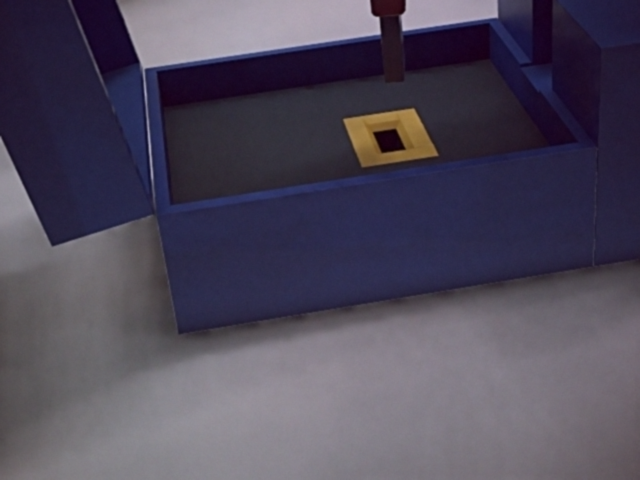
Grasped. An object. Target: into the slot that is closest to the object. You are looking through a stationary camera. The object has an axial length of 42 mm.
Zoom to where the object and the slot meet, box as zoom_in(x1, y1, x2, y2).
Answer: zoom_in(270, 0, 530, 260)
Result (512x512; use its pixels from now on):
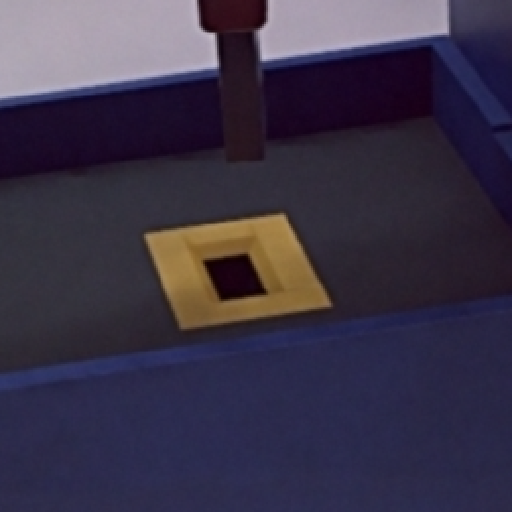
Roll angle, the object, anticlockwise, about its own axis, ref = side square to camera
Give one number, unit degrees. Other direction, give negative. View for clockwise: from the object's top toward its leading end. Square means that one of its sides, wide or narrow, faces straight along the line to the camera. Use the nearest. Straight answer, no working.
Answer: -3
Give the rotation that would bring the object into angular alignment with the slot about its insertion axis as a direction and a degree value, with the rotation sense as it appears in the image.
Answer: anticlockwise 13 deg
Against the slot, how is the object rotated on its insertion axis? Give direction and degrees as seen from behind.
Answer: Clockwise 13°
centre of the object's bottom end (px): [246, 143]
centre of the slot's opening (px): [234, 268]
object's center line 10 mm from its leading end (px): [239, 62]
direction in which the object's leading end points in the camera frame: [0.11, 0.85, 0.51]
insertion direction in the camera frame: [0.09, 0.85, 0.52]
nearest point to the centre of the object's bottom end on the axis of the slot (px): [226, 146]
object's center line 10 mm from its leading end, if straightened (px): [241, 62]
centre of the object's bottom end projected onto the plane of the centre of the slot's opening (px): [254, 265]
